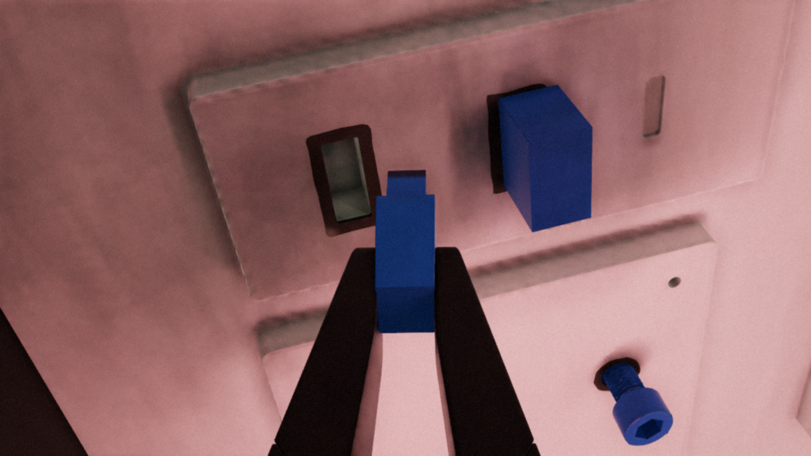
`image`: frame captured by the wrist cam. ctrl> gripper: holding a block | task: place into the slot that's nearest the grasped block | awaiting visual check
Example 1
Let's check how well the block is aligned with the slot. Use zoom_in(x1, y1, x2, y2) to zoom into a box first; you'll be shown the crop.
zoom_in(230, 0, 600, 370)
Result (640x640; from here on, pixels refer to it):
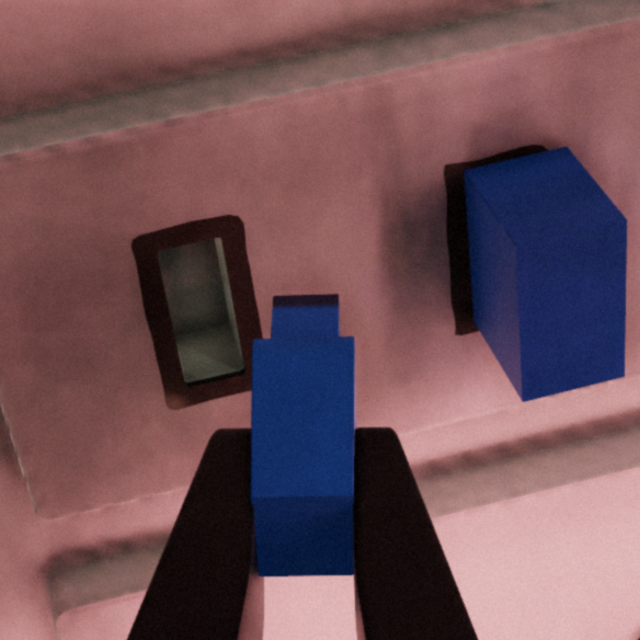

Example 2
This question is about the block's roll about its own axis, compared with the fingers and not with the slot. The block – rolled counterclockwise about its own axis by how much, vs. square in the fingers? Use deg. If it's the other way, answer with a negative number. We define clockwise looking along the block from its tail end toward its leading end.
1

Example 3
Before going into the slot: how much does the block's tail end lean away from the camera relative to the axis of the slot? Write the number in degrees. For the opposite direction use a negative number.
-4

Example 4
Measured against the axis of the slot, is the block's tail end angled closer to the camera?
Yes

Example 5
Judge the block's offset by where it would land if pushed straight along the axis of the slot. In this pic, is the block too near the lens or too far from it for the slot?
Too near

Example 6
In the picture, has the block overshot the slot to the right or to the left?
It has overshot to the right.

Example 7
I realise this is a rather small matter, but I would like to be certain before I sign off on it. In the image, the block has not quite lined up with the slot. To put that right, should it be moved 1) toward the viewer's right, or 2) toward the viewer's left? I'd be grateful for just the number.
2

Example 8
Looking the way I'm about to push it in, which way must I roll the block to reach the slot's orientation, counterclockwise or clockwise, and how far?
Counterclockwise, 4°.

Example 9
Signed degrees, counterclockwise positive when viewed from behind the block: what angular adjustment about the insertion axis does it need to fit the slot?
+4
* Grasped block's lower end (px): (310, 368)
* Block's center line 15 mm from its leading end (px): (307, 460)
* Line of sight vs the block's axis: 36 degrees
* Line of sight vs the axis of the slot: 35 degrees
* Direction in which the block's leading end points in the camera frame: [0.02, -0.60, 0.80]
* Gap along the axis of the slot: 16.6 mm
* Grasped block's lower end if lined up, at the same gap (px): (230, 402)
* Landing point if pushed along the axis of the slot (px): (276, 284)
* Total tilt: 14 degrees
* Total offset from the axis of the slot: 9.1 mm
